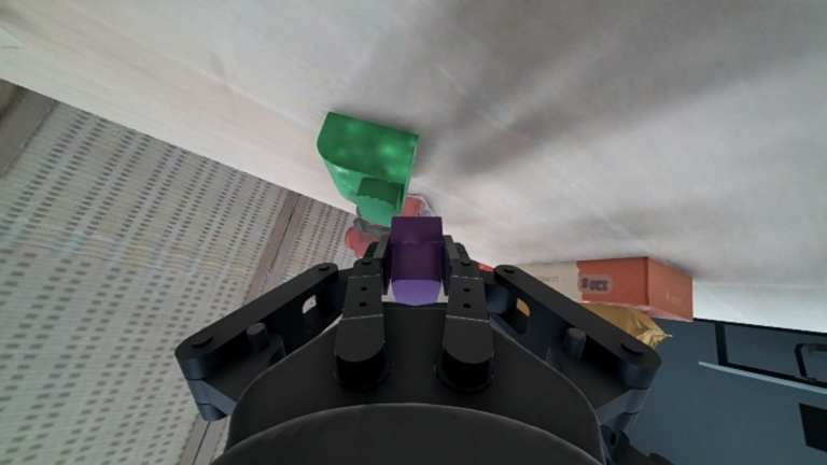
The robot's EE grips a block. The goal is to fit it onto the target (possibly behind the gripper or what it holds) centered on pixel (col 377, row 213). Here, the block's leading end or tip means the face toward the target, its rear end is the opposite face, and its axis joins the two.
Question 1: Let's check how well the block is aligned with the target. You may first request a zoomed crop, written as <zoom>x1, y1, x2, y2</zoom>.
<zoom>310, 100, 580, 370</zoom>
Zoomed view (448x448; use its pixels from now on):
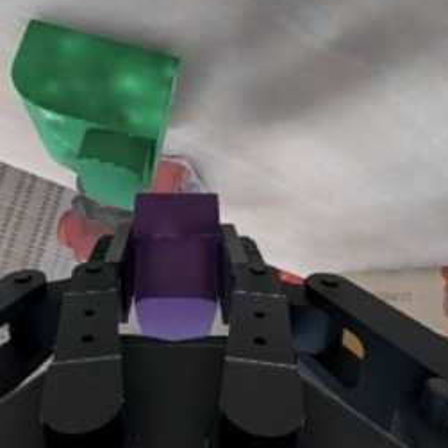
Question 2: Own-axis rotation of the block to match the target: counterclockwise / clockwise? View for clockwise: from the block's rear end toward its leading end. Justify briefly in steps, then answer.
Across its leading end, its midline runs from (140, 234) to (211, 234)
Matched to the target, that would run from (140, 231) to (211, 236)
So it's rolled about 7° counterclockwise
Final answer: clockwise
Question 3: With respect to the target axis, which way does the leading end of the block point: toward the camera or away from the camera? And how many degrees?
away, 17 degrees
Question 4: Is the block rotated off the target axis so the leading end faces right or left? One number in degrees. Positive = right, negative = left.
-10
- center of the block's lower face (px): (176, 234)
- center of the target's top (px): (111, 188)
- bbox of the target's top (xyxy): [75, 158, 141, 211]
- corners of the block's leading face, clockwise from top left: (134, 192), (218, 192), (206, 265), (145, 264)
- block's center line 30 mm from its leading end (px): (175, 301)
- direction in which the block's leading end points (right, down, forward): [0.01, -0.86, 0.51]
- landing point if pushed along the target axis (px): (183, 204)
